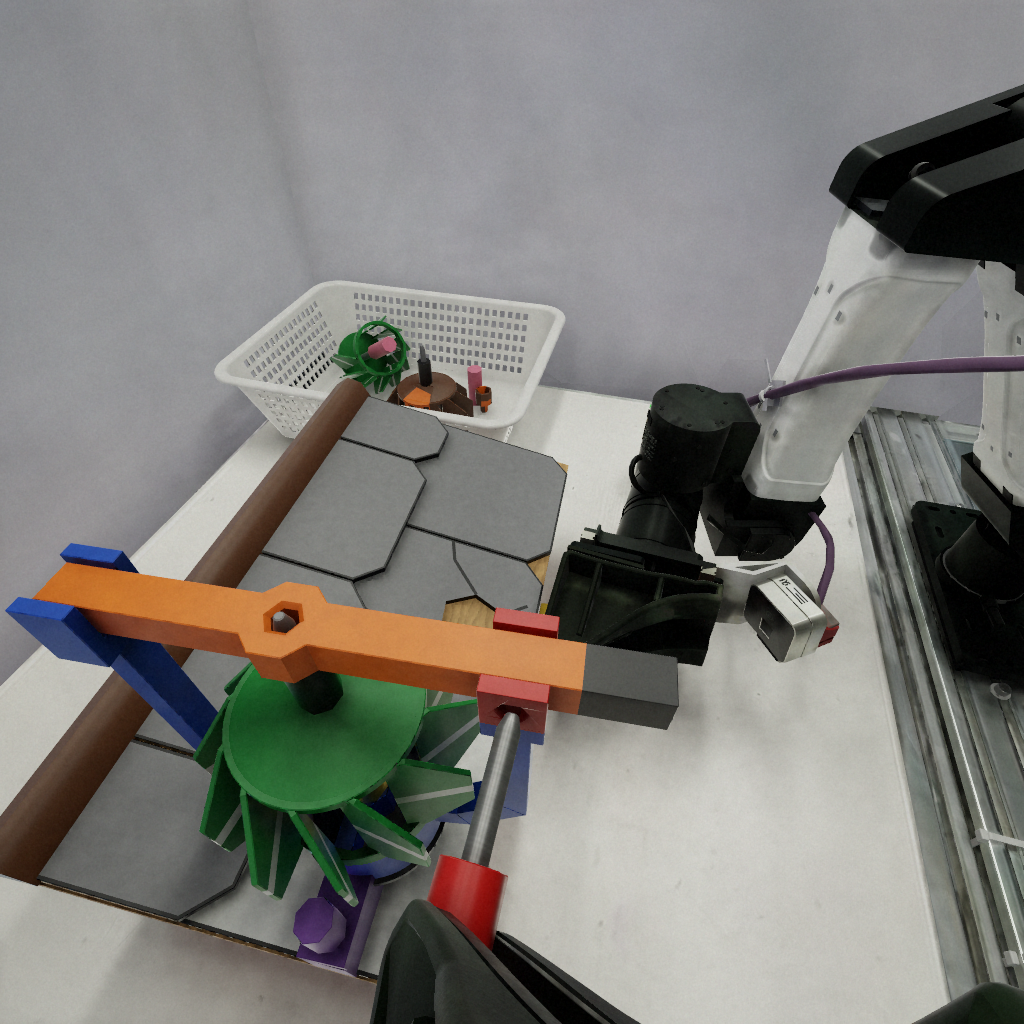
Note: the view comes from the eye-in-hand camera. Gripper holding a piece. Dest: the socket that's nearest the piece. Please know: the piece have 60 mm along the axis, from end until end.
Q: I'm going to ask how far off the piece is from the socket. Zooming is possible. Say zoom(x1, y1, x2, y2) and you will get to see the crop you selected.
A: zoom(380, 640, 610, 870)
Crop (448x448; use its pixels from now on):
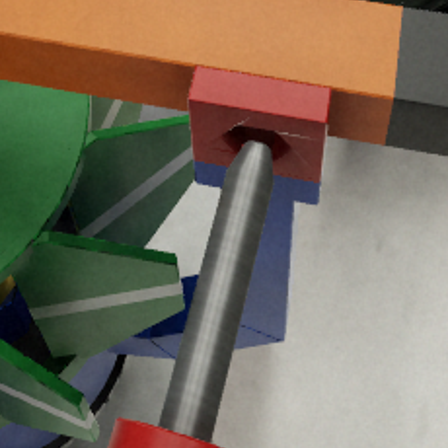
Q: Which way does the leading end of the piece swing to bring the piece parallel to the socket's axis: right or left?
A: Left
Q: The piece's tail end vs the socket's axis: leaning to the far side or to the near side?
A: Far side
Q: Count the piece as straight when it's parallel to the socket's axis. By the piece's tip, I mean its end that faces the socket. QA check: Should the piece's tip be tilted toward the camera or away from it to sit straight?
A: The tip should be tilted 9° away from the camera.
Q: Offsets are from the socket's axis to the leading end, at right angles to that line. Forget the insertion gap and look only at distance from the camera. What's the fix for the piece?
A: Move it away from the camera.
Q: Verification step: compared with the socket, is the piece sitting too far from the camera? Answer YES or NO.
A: NO
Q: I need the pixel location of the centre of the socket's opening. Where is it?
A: (255, 142)
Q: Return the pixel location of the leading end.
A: (258, 144)
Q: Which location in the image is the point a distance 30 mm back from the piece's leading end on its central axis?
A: (188, 417)
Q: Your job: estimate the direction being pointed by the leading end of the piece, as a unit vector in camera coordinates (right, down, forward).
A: [0.25, -0.78, 0.56]
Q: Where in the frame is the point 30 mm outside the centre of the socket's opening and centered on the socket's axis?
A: (208, 394)
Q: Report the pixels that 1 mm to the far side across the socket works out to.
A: 3.3
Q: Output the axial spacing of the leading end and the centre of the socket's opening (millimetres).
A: 4 mm
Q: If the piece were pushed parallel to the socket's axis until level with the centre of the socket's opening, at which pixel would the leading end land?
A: (263, 117)
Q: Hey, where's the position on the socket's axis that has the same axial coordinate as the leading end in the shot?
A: (250, 169)
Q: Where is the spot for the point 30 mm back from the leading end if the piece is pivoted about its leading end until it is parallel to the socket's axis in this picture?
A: (208, 415)
